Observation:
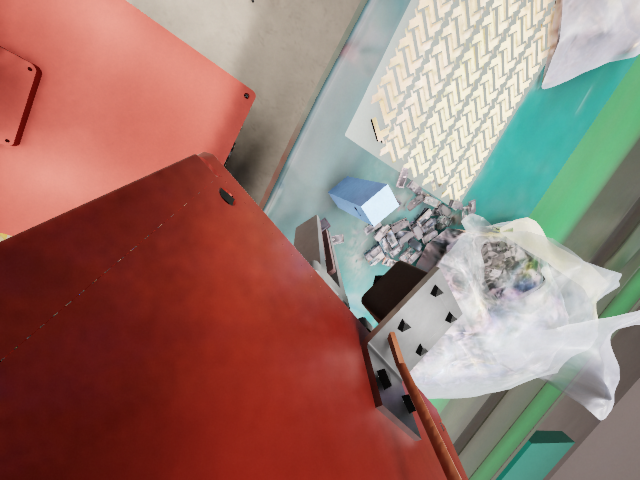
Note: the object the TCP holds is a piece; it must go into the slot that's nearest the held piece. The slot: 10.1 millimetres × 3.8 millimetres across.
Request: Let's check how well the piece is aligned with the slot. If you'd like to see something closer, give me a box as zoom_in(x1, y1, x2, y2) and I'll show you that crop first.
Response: zoom_in(290, 180, 390, 280)
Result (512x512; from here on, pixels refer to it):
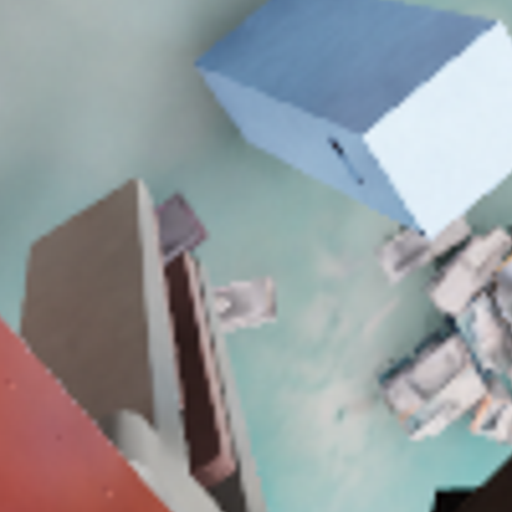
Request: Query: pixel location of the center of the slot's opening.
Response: [345, 160]
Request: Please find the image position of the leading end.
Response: [195, 213]
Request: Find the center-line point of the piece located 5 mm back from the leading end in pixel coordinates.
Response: [169, 233]
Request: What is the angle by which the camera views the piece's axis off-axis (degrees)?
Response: 85.4°
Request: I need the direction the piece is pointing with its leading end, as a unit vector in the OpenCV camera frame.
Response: [0.78, -0.62, 0.00]
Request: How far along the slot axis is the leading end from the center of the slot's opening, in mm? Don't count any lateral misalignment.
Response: 24 mm
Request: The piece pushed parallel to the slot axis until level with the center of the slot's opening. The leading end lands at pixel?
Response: [312, 116]
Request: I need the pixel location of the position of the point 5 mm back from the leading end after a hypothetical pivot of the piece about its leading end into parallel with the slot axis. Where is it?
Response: [170, 234]
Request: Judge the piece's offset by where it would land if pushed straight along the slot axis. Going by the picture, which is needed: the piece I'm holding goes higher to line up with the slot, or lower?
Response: lower
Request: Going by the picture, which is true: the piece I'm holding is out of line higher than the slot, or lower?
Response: higher
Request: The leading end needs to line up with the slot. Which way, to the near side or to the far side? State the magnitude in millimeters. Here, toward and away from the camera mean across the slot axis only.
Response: Hard to tell from this view: somewhere between 4 mm to the near side and 11 mm to the far side. A closer look or another angle would help.
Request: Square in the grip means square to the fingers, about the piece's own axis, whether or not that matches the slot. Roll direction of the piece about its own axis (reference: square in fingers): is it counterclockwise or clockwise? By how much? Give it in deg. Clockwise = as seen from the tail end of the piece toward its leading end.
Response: Can't tell exactly from this view: probably between 24.0° clockwise and 18.0° counterclockwise. I'd look again from closer, or from another side.
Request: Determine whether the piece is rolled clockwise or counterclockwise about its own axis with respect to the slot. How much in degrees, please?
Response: Can't tell exactly from this view: probably between 42.0° clockwise and 0.0°. A closer look or another angle would help.
